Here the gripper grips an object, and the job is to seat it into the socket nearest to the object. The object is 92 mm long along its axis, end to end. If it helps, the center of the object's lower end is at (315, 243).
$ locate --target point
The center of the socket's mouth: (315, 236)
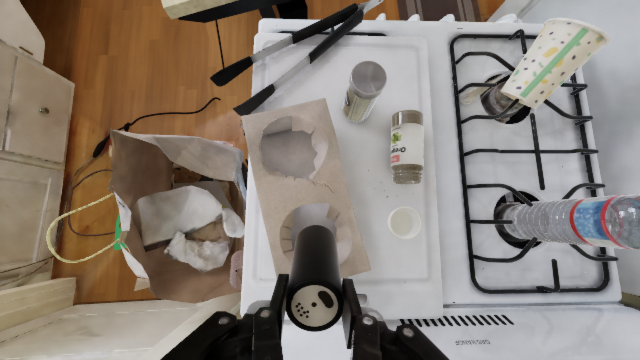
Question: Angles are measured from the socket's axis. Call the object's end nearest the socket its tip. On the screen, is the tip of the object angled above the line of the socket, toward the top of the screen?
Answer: Yes

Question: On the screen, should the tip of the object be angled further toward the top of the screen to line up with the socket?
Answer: No

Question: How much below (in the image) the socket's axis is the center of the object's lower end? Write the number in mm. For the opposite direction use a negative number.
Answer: 4

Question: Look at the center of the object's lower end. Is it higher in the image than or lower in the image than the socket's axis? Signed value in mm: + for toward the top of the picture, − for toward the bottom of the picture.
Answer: -4

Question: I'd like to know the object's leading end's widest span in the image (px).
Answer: 41

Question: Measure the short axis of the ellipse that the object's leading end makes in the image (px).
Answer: 38

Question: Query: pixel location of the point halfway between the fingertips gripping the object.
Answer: (315, 288)

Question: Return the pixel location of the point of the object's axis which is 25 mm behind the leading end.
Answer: (315, 255)

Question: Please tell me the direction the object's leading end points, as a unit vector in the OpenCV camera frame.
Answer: [-0.01, -0.18, 0.98]

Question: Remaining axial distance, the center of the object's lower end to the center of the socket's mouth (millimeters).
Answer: Hard to tell from nearly end-on: probably 19 to 50 mm. A look from the side would help.

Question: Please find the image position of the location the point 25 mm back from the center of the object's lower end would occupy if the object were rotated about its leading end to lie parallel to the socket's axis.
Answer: (316, 247)

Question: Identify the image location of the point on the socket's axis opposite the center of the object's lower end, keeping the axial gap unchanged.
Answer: (316, 240)

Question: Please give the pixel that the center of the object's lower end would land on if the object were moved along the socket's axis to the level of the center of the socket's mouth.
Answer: (315, 240)
